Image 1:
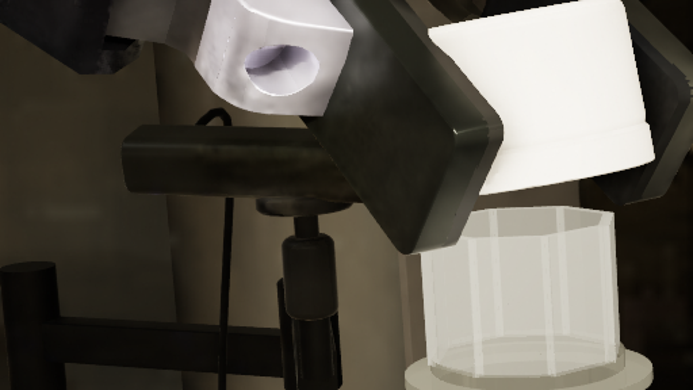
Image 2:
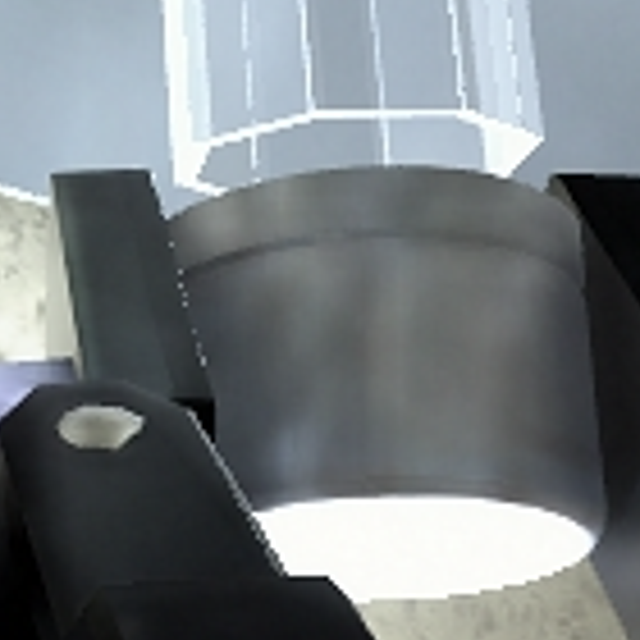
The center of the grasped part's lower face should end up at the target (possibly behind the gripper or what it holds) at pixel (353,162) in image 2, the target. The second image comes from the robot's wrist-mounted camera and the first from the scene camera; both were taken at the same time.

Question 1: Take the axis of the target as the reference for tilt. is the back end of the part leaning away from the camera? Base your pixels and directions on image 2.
no
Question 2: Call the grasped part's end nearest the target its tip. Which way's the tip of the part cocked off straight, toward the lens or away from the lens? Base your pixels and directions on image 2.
Away
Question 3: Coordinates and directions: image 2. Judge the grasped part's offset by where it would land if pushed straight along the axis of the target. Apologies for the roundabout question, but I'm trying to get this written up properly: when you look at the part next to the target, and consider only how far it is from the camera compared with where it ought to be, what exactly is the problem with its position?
It's too far from the camera
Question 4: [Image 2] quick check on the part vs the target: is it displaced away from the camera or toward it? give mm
away from the camera, 3 mm
